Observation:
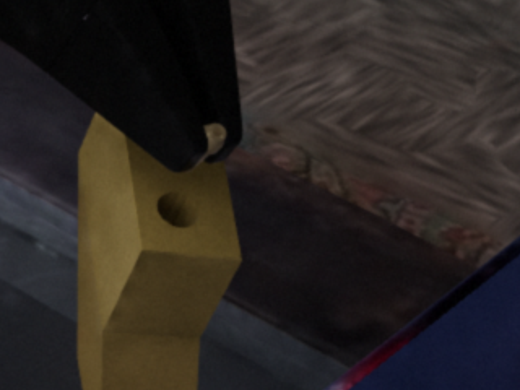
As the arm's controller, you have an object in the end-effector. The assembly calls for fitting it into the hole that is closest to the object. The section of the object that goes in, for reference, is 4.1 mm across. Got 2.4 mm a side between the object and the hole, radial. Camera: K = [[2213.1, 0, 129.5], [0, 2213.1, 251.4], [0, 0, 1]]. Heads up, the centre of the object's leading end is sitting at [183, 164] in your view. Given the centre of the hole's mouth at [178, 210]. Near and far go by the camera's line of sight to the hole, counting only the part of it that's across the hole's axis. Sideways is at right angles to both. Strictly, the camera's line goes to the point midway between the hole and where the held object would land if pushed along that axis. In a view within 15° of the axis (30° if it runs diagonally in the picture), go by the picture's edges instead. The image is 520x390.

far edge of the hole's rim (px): [185, 195]
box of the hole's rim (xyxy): [157, 192, 199, 227]
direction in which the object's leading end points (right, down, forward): [-0.40, 0.37, 0.84]
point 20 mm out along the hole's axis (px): [208, 148]
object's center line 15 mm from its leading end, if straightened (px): [206, 115]
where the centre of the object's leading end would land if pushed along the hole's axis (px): [158, 216]

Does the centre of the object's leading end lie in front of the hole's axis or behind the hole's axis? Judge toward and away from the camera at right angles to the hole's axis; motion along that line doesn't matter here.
in front

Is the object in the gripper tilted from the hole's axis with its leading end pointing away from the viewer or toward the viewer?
away
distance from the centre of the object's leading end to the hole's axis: 5.1 mm
